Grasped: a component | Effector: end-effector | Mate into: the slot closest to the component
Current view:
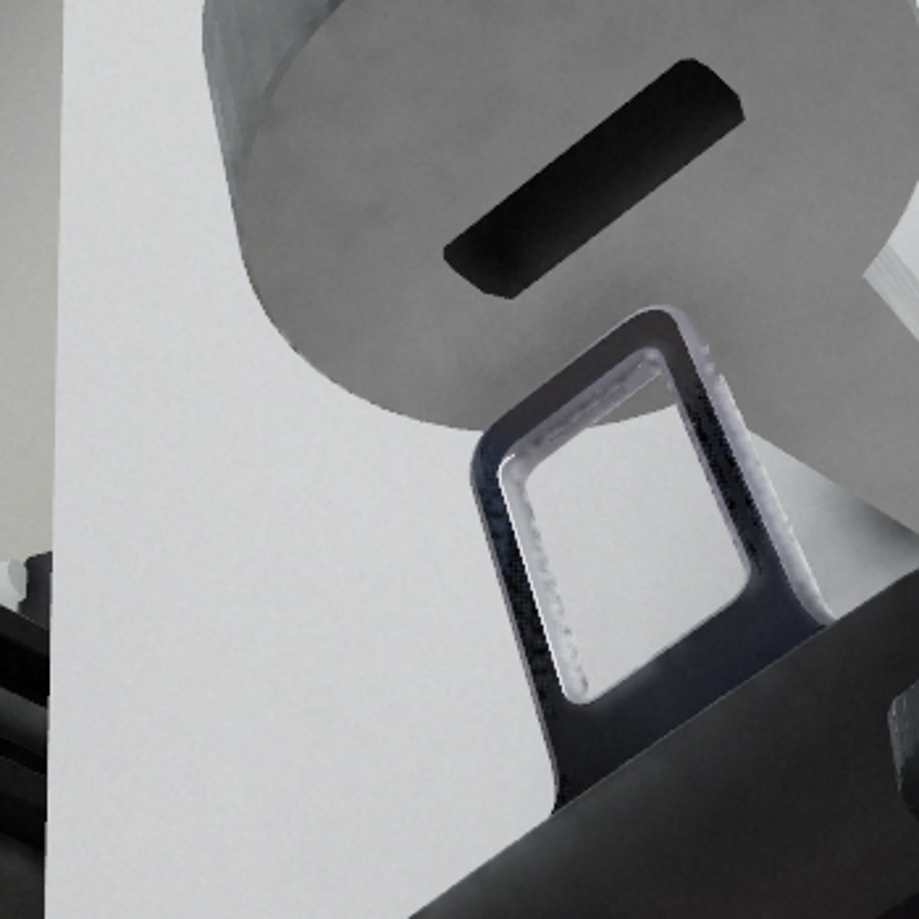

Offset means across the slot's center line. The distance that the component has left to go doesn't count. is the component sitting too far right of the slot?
no

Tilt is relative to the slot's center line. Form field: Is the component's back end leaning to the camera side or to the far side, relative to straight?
The back end leans 5° to the camera side.

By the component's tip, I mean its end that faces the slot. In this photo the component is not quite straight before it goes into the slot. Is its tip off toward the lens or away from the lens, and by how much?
Away from the lens, 5°

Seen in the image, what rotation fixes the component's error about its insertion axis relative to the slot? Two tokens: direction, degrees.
anticlockwise 2
